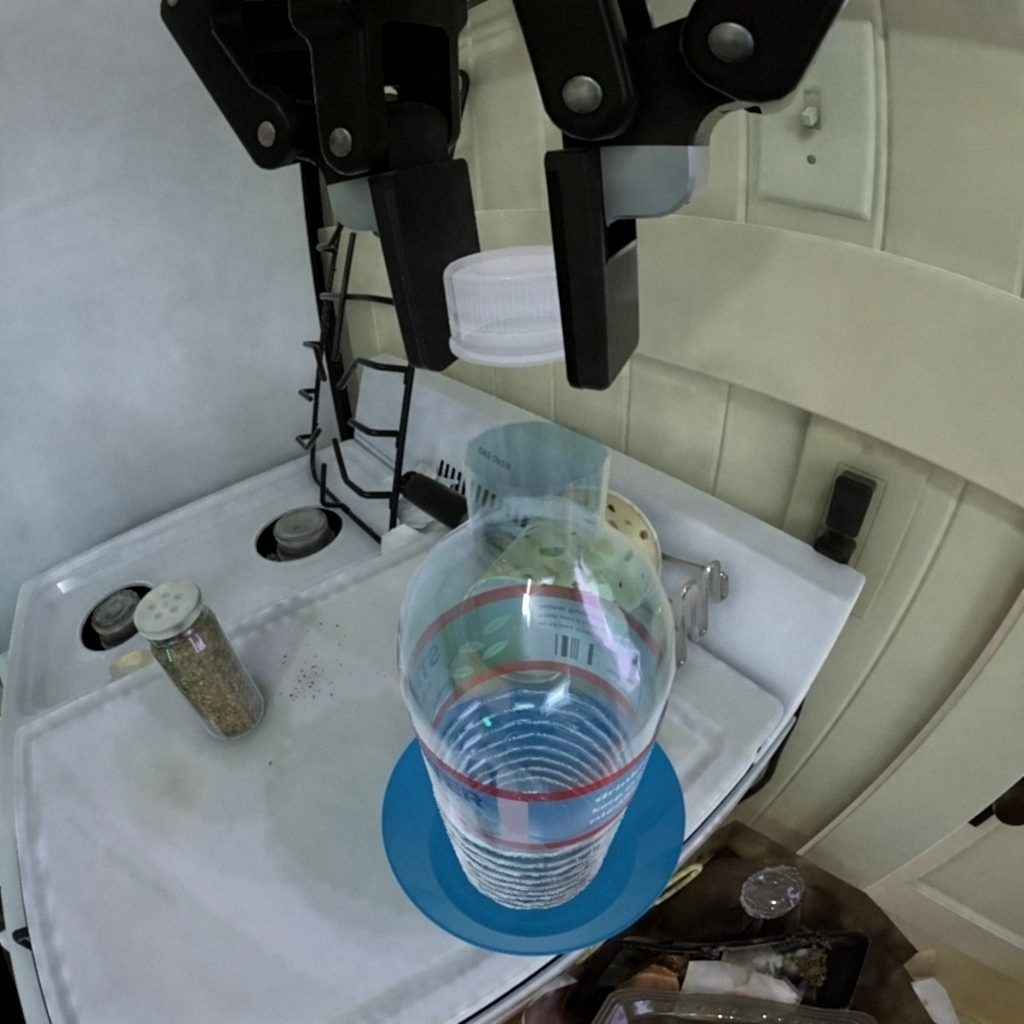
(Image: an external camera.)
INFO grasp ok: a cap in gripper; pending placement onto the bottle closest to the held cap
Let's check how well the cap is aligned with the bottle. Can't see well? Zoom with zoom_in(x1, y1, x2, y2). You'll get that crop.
zoom_in(340, 200, 680, 540)
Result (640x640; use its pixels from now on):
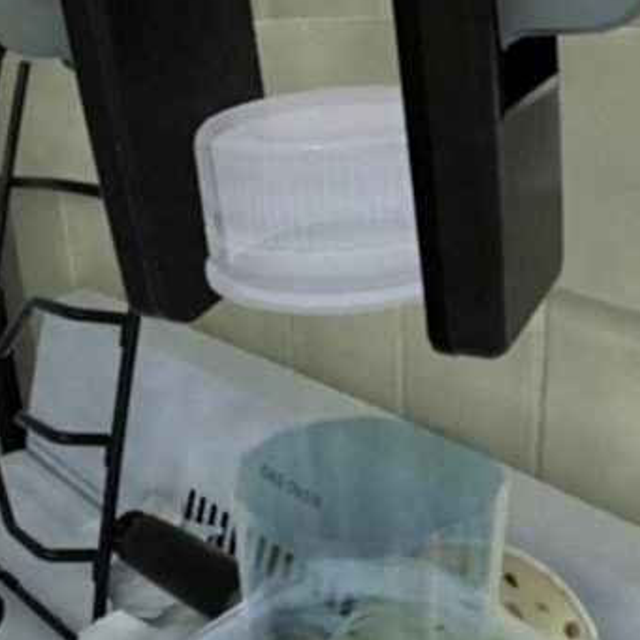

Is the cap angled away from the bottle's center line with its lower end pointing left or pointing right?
right

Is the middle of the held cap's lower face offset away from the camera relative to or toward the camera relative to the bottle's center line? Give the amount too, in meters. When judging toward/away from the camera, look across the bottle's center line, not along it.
0.0169 m away

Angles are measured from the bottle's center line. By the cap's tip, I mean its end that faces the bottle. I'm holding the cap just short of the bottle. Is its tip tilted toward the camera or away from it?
Away from the camera.

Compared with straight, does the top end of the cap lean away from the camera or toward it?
toward
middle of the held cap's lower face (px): (351, 256)
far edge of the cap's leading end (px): (350, 212)
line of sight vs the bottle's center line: 63 deg
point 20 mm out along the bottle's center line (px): (363, 249)
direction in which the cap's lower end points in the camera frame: [0.10, 0.76, 0.64]
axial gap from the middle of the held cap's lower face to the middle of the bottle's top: 0.0151 m
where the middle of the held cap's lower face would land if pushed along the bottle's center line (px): (355, 396)
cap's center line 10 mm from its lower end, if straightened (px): (348, 157)
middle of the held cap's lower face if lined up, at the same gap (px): (365, 306)
